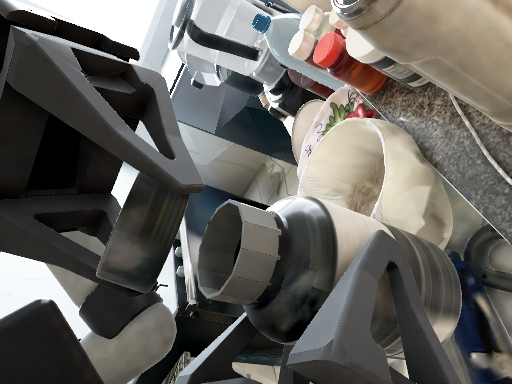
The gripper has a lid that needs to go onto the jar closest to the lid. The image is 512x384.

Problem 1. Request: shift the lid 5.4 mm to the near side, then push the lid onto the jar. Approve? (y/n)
No. Swing the lid's back end 6° toward the bottom of the picture and 11° to the near side, pivoting on its leading end. Then make that move, and slide it straight on.
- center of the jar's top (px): [217, 247]
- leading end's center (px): [169, 236]
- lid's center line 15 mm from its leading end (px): [133, 223]
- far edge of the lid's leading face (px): [164, 236]
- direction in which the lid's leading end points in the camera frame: [0.89, 0.38, 0.24]
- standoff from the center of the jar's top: 18.9 mm
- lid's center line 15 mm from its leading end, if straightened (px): [132, 227]
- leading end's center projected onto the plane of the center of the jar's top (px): [212, 247]
